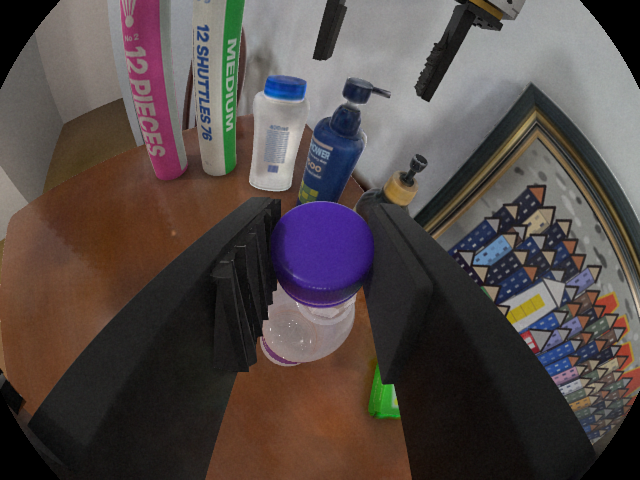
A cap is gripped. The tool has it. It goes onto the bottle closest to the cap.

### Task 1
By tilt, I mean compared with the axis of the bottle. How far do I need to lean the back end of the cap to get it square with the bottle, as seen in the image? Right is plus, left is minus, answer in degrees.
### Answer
11.4°

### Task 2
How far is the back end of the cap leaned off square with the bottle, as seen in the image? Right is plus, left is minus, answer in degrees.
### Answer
-11.4°

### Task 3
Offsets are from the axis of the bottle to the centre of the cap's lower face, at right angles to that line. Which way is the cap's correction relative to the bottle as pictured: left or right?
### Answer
Right

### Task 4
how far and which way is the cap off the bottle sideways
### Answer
12 mm left

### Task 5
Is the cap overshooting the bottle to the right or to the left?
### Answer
left

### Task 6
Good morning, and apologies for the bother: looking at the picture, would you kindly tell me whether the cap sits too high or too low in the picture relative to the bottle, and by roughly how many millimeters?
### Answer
Too low, by 4 mm

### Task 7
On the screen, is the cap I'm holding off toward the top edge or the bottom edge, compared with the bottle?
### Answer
bottom

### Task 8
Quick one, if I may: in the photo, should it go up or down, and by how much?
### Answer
Up, 4 mm
